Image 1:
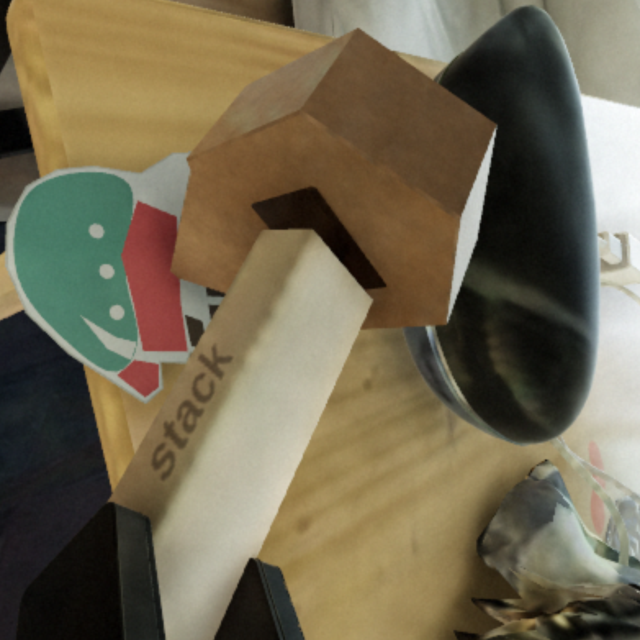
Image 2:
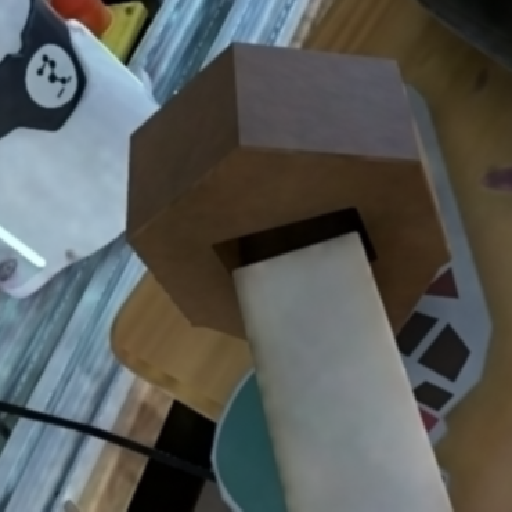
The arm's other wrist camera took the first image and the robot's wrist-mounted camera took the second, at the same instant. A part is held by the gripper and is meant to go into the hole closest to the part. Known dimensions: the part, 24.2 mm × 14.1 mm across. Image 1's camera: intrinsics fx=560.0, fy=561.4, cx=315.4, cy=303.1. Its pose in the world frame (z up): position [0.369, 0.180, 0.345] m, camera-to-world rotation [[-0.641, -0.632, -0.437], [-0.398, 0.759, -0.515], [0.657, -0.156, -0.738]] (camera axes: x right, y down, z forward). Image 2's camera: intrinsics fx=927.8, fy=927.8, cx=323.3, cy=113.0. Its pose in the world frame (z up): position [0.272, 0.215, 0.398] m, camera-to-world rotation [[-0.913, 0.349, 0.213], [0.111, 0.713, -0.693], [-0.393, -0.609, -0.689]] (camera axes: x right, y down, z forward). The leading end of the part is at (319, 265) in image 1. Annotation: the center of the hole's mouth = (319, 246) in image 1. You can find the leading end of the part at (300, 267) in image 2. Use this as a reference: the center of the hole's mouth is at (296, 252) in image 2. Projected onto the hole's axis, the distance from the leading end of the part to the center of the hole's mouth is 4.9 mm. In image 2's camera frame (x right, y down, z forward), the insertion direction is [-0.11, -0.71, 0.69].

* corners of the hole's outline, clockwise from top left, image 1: (249, 204), (314, 185), (388, 287), (323, 294)
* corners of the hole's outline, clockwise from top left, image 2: (210, 244), (355, 205), (378, 259), (242, 294)

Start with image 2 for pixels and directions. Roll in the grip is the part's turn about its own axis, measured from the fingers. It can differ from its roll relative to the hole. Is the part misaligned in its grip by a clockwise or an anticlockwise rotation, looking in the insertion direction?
Clockwise

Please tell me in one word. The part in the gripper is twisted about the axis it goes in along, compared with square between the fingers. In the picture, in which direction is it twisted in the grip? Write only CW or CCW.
CW
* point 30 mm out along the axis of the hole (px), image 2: (312, 395)
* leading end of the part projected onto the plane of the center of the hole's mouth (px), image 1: (328, 248)

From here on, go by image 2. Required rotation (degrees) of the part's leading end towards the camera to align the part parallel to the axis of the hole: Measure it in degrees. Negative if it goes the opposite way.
-5

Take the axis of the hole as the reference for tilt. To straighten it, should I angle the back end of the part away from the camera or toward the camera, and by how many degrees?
Toward the camera, 5 degrees
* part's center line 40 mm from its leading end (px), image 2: (361, 476)

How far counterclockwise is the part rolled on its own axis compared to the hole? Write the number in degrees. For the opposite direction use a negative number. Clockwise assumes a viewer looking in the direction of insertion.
-6

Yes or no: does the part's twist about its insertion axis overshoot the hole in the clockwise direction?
Yes
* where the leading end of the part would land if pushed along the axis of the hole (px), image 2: (298, 245)
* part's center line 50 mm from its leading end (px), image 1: (200, 500)
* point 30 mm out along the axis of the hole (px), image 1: (255, 362)

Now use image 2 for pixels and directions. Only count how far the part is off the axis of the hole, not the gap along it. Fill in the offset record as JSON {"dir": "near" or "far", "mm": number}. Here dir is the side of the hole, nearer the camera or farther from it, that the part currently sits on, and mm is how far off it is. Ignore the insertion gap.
{"dir": "near", "mm": 2}

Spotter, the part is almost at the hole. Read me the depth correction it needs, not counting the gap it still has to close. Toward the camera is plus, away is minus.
-2 mm
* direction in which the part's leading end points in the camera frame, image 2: [-0.26, -0.75, 0.61]
